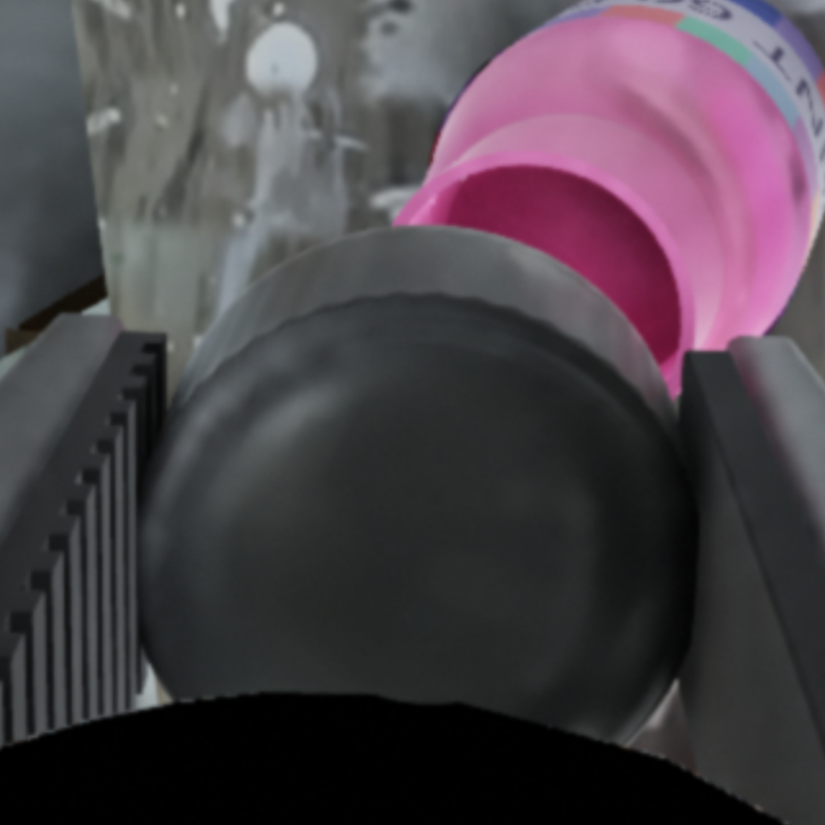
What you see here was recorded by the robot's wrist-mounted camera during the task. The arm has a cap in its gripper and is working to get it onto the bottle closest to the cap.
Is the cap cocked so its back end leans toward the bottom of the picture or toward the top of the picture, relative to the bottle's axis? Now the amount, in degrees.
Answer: down, 1°
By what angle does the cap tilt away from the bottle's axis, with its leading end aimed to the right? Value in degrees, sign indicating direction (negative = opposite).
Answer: -15
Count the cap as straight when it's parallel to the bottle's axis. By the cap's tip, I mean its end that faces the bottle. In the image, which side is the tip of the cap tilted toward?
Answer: Left
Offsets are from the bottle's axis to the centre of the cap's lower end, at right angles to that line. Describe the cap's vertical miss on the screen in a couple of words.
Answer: Too far down
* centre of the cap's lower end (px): [423, 472]
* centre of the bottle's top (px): [530, 313]
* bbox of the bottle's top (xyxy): [370, 148, 697, 472]
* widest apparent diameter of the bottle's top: 335 px
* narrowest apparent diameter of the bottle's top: 308 px
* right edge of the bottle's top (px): [697, 325]
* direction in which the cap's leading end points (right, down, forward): [-0.02, -0.24, 0.97]
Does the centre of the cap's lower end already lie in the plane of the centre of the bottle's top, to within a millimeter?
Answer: no
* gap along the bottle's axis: 31.6 mm
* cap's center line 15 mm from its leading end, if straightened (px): [354, 560]
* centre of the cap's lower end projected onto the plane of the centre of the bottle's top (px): [528, 339]
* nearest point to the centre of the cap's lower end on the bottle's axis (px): [425, 441]
